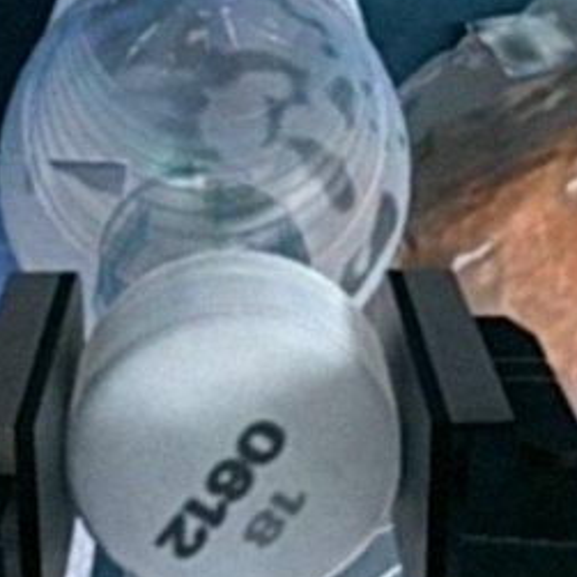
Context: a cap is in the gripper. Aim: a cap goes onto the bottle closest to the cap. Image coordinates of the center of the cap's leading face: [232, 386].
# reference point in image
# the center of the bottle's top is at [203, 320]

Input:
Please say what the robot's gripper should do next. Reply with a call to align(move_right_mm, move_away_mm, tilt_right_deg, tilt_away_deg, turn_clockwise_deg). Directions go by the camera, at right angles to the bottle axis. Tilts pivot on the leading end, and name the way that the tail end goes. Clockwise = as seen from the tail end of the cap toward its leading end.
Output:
align(-3.1, 4.1, 0, 1, 0)
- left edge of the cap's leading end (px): [78, 388]
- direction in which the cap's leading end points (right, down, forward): [-0.05, -0.36, 0.93]

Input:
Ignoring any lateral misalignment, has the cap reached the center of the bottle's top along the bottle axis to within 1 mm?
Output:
no
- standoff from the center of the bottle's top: 23.4 mm
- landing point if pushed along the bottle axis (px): [230, 287]
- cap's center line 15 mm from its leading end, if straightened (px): [234, 466]
